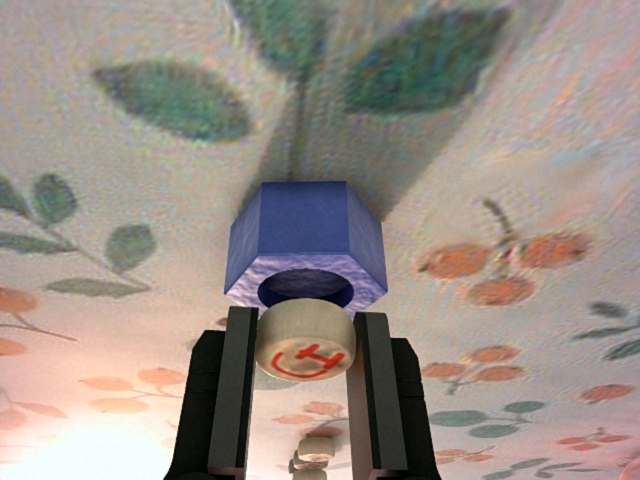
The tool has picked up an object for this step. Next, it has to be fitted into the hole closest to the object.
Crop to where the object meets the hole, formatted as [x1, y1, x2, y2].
[190, 220, 400, 430]
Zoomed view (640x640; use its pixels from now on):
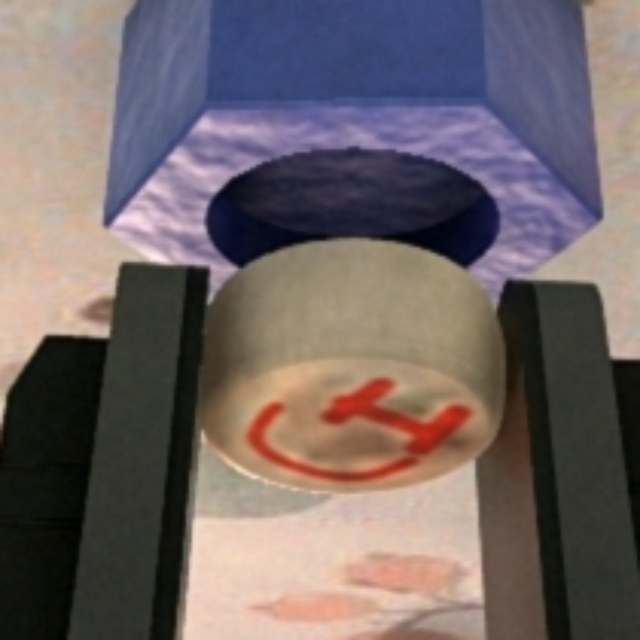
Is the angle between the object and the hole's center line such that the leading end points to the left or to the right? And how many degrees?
Left, 1°
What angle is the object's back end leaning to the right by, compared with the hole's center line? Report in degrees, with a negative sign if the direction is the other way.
1
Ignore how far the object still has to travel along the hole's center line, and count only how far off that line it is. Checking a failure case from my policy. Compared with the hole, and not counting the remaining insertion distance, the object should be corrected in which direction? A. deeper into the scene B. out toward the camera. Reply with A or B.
A
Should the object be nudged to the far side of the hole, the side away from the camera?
Yes
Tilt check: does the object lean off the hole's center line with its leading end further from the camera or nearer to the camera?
Further
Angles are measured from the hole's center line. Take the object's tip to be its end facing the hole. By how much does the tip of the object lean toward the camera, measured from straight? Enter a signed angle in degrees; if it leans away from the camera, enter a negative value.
-6°
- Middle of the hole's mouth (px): [353, 226]
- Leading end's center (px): [350, 316]
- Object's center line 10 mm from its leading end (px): [351, 428]
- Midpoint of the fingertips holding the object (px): [350, 408]
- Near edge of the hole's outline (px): [353, 147]
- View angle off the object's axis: 57°
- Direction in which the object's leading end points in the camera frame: [-0.03, -0.75, 0.67]
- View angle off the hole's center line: 60°
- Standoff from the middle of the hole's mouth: 10.8 mm
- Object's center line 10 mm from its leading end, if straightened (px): [350, 434]
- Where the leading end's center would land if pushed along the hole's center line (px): [351, 200]
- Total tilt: 6°
